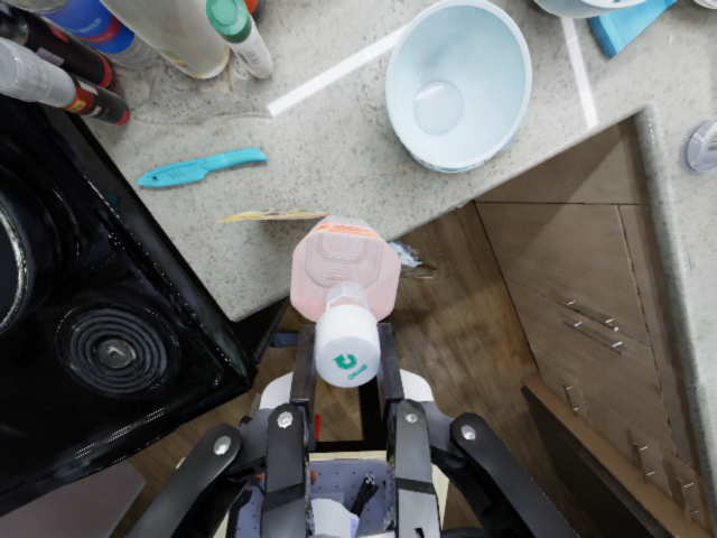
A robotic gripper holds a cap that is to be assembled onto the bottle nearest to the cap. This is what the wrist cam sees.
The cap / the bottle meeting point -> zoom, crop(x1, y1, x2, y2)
crop(300, 260, 430, 390)
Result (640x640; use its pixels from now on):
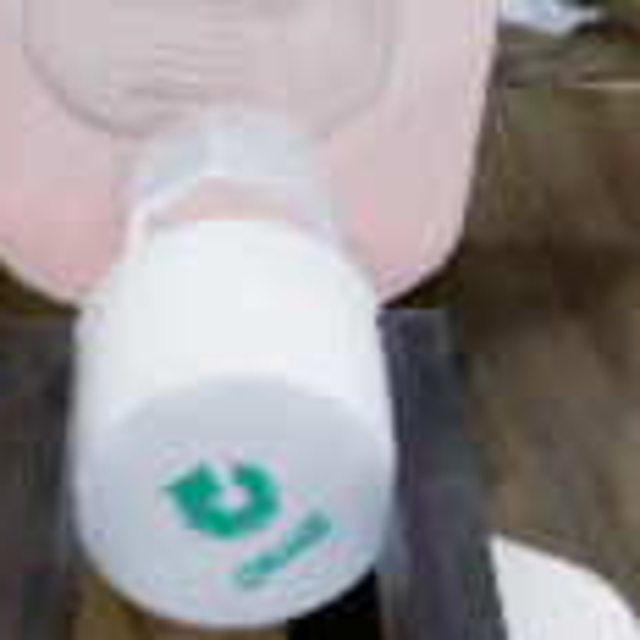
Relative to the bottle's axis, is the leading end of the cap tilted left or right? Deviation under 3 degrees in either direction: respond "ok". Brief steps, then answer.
Leading end at (230, 351)
20 mm back along its center line: (235, 482)
If it were straight, that would be at (234, 458)
The difference has a component of 0.2 px right
At about 11.0 px/mm, that's 0.2 / 11.0 = 0.0 mm
Its tail end leans asin(0.0 / 20) = 0° that way
Answer: ok
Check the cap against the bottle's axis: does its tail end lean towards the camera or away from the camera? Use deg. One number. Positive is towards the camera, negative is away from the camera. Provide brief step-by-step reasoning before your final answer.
If it were straight, the cap would be seen about 28° from end-on
It's seen about 36° from end-on
Its tail end leans 36 - 28 = 8° away from the camera, so its leading end points towards the camera
Answer: -8
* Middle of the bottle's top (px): (230, 269)
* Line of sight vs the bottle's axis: 25 degrees
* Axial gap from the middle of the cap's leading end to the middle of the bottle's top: 20.4 mm
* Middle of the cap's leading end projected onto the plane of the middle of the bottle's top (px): (227, 269)
